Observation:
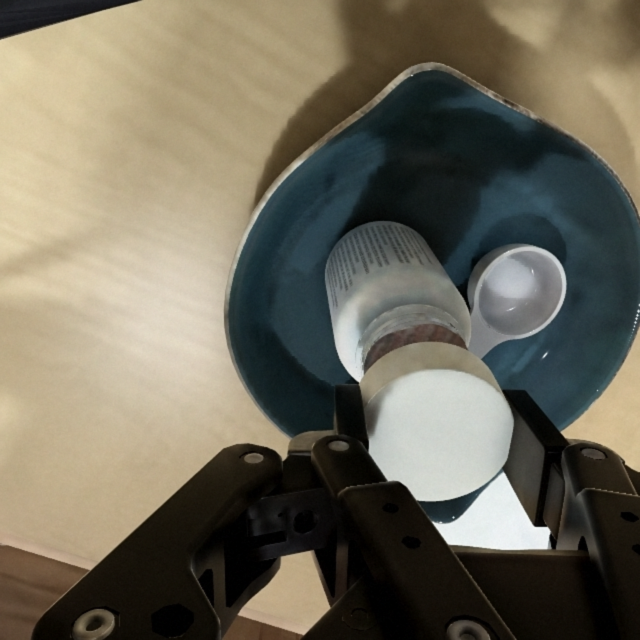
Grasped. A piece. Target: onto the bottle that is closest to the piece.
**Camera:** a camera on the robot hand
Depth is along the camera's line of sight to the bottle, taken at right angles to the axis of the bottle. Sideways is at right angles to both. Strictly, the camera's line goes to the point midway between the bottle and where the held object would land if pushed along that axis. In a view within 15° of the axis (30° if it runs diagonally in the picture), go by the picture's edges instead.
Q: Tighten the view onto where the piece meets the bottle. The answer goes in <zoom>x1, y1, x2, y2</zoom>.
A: <zoom>300, 280, 520, 500</zoom>
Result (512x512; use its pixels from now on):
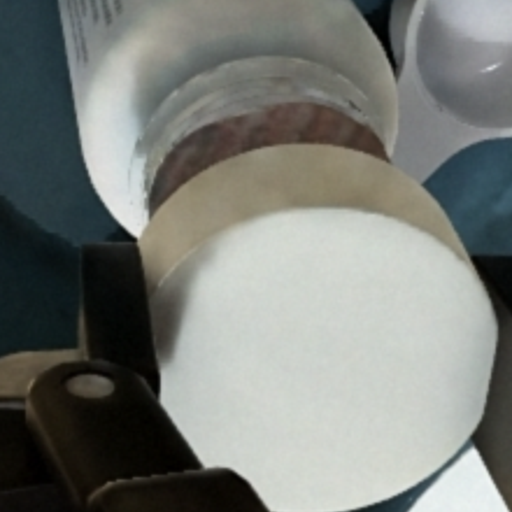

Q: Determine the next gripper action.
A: Tilt the piece's back end 2° right and 6° away from the camera, pivoting on its leading end. Move the piece 2 mm right. Then guide it straight on.

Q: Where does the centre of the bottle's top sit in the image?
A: (277, 216)

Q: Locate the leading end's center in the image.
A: (293, 296)

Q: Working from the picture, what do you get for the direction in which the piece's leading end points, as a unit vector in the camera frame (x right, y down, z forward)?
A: [0.02, -0.38, 0.92]

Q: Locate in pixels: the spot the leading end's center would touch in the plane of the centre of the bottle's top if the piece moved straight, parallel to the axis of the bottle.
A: (266, 223)

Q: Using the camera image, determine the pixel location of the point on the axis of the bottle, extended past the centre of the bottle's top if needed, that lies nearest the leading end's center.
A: (305, 288)

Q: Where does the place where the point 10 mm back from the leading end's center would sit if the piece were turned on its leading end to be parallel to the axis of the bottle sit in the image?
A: (311, 344)
